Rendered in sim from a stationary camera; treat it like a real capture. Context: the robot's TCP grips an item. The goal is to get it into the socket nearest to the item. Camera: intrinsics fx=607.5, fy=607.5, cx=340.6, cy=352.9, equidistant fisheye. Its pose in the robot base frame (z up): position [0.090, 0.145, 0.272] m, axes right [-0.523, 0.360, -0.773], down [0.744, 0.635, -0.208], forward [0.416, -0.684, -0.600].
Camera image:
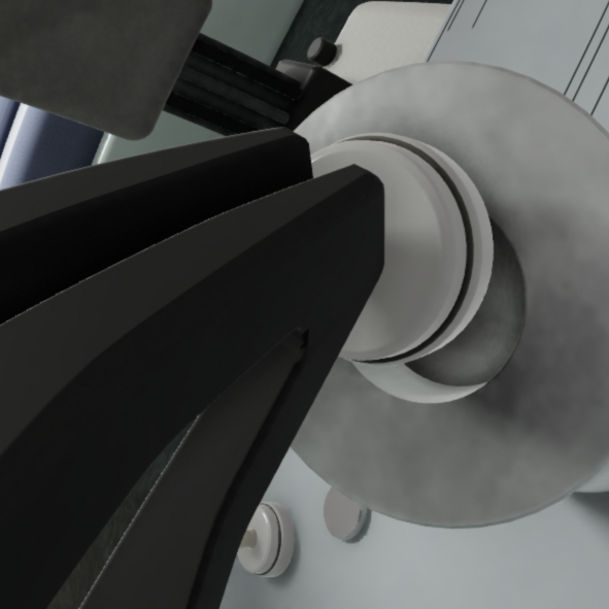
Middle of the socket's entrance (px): (421, 298)
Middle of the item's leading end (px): (387, 249)
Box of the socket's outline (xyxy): [330, 191, 526, 403]
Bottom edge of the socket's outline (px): (422, 403)
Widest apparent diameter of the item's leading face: 222 px
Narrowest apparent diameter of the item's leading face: 197 px
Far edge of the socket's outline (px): (330, 298)
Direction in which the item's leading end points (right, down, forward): [0.53, -0.17, 0.83]
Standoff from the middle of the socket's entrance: 7.1 mm
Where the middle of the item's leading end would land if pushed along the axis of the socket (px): (409, 250)
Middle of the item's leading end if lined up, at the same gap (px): (400, 300)

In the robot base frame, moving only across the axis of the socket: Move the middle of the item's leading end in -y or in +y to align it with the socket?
+y

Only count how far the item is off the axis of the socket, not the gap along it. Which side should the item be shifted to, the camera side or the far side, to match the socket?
The camera side, 1.7 mm.

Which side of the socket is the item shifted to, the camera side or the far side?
The far side, 1.7 mm.

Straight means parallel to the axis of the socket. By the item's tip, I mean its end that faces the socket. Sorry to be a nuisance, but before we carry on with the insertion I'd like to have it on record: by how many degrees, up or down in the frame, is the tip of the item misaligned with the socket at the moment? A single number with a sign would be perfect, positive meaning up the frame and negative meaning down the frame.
+2.9°

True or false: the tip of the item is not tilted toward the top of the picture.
False

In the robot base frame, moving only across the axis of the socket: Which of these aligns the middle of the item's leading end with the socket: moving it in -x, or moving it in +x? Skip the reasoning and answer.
+x

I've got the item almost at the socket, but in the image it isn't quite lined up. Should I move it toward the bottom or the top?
bottom

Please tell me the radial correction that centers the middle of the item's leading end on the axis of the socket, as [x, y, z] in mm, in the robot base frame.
[4.2, 4.9, -2.7]

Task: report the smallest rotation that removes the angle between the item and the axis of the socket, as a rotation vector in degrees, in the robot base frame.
[0, -3, 2]

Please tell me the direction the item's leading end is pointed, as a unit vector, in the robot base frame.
[-0.06, -0.48, -0.87]

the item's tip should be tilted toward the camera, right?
no
